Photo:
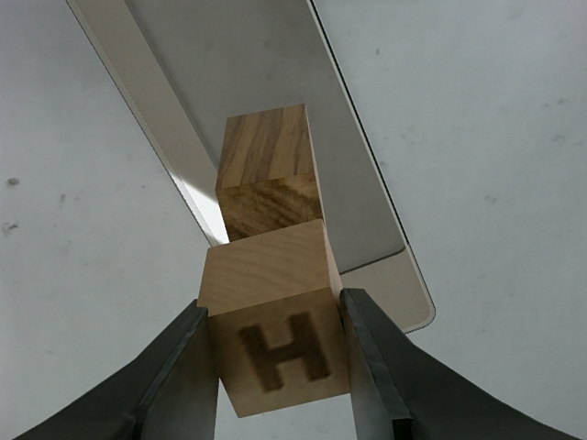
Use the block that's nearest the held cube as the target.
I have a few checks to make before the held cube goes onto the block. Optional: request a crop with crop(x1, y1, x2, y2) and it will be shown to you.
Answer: crop(110, 110, 420, 420)
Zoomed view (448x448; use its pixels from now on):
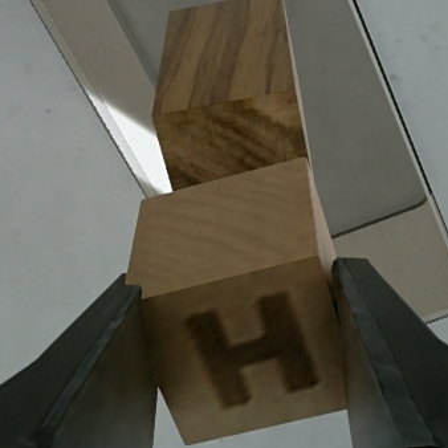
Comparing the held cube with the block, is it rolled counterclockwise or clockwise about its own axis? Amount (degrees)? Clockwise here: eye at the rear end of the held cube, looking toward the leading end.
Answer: counterclockwise, 6 degrees
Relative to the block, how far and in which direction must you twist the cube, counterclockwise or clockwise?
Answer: Twist it 6° clockwise.
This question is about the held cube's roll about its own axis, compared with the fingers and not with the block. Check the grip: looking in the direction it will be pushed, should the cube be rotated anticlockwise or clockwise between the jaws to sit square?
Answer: It should be rotated clockwise between the jaws.
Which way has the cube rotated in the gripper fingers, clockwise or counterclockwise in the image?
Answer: Counterclockwise
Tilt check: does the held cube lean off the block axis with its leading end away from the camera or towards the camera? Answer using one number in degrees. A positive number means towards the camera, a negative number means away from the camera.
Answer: -1
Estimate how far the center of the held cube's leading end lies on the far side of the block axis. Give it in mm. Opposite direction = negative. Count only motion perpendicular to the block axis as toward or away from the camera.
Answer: 0.5
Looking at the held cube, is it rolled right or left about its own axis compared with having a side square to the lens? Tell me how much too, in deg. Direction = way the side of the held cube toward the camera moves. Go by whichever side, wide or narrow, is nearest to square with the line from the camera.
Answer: left, 16 degrees
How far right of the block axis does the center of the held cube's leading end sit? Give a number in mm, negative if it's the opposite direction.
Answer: 1.5
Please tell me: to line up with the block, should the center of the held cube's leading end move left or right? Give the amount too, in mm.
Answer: left, 1.5 mm
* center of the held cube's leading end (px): (246, 246)
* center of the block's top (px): (237, 165)
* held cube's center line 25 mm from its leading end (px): (247, 337)
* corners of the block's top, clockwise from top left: (149, 115), (296, 88), (319, 212), (183, 235)
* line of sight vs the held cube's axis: 34 degrees
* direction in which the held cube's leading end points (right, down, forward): [-0.02, -0.47, 0.88]
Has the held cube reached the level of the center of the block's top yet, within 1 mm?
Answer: no
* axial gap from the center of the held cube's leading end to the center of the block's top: 27.9 mm
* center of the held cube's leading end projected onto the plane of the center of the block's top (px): (245, 167)
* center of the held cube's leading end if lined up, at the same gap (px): (238, 244)
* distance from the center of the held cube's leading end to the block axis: 1.6 mm
